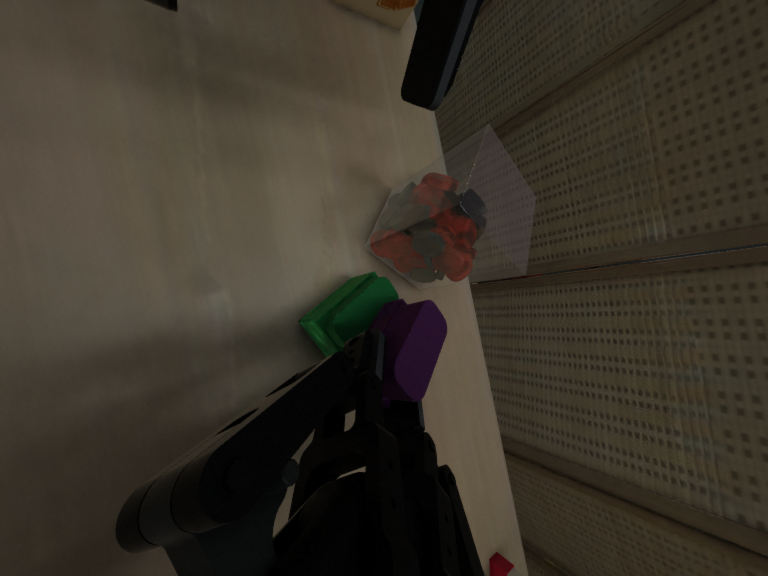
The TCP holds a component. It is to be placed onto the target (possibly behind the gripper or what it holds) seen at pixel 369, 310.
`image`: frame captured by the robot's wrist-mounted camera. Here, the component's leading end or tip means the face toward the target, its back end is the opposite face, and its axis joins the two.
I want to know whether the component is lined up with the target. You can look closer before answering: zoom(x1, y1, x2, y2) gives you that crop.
zoom(230, 210, 530, 510)
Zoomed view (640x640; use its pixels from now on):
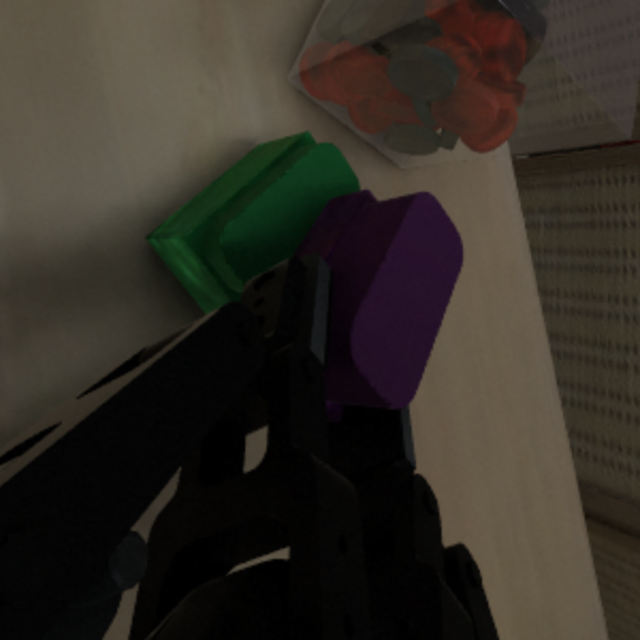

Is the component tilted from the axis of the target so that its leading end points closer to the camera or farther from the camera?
Closer

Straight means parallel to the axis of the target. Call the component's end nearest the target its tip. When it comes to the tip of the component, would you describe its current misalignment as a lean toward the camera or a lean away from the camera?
Toward

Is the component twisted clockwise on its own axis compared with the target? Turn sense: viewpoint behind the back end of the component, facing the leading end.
No

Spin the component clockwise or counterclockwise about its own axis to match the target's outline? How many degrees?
Clockwise, 5°

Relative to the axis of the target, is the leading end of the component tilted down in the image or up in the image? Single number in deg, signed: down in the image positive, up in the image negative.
9

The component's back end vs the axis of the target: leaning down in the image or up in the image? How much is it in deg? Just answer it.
Up, 9°

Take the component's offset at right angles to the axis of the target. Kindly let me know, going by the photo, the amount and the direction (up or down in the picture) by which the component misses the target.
Down, 26.2 mm

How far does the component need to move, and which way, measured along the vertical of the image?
26.2 mm toward the top

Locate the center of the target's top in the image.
x=297, y=214

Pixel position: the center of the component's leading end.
x=314, y=297

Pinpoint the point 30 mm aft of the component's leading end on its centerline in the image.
x=389, y=291

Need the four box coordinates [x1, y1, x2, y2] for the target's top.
[221, 142, 360, 294]

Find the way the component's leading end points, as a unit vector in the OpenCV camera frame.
[-0.71, 0.23, 0.67]

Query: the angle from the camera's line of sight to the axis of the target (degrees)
33°

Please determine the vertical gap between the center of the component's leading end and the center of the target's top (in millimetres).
8.1 mm

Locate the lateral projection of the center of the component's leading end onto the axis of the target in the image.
x=311, y=213

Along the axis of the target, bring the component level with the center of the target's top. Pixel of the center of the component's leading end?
x=300, y=295

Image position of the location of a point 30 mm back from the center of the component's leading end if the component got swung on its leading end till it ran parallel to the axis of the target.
x=377, y=308

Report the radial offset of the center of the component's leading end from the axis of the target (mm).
26.4 mm
